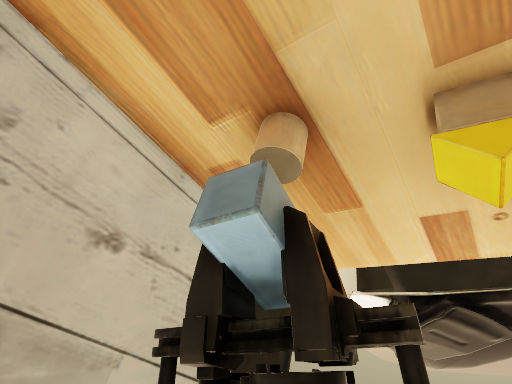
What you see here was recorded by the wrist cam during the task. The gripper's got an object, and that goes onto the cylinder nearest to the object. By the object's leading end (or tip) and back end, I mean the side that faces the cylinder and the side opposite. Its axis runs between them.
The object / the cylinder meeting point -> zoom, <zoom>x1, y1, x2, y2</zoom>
<zoom>120, 120, 370, 370</zoom>
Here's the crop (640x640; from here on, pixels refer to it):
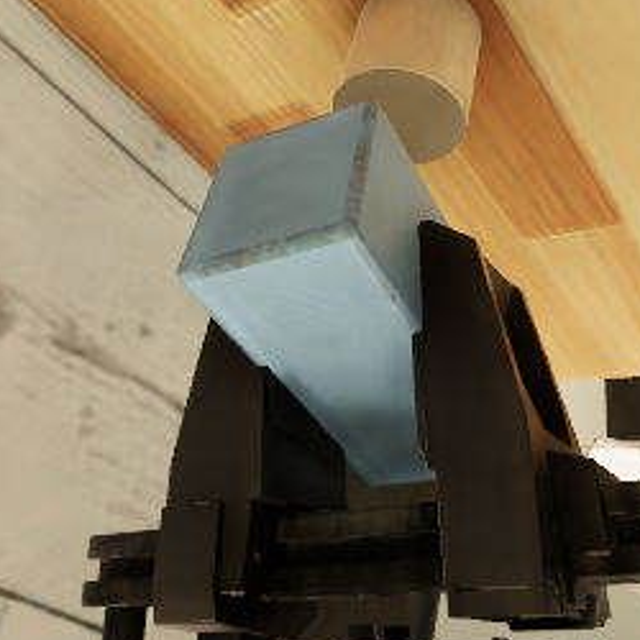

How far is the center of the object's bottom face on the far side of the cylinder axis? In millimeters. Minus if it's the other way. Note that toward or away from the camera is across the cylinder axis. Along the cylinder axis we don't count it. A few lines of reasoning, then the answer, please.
Leading end at [380, 247], cylinder at [397, 120]
Gap along the axis ≈ 33.3 mm
Pushed straight on, it lands at [411, 115]
Its miss has a component of 8.3 px toward the camera
Scale that way ≈ 3.38 px/mm
Offset = 8.3 / 3.38 = 2.5 mm
Answer: -2.5

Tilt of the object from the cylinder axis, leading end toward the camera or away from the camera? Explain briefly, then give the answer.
Leading end at [380, 247]
20 mm back along its center line: [366, 338]
If it were straight, that would be at [357, 347]
The difference has a component of 9.4 px toward the camera
At about 2.87 px/mm, that's 9.4 / 2.87 = 3.3 mm
Its back end leans asin(3.3 / 20) = 9° that way, so its leading end points away from the camera
Answer: away

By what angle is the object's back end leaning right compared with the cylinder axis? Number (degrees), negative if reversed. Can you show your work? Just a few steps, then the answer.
Leading end at [380, 247]
20 mm back along its center line: [366, 338]
If it were straight, that would be at [357, 347]
The difference has a component of 7.0 px right
At about 6.27 px/mm, that's 7.0 / 6.27 = 1.1 mm
Its back end leans asin(1.1 / 20) = 3° that way, so its leading end points left
Answer: 3

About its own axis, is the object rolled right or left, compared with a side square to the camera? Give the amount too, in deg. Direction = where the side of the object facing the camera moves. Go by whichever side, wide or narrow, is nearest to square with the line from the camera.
left, 32 degrees
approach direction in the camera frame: [0.21, -0.76, 0.61]
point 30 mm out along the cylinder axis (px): [369, 236]
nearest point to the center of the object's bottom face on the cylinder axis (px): [365, 251]
